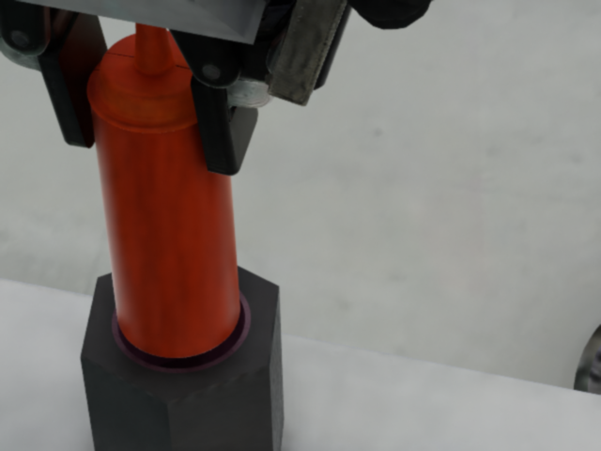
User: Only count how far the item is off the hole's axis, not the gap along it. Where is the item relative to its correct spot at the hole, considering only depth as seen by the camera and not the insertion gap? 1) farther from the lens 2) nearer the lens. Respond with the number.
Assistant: 2
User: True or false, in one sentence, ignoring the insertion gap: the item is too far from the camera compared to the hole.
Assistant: False, it is not too far from the camera.
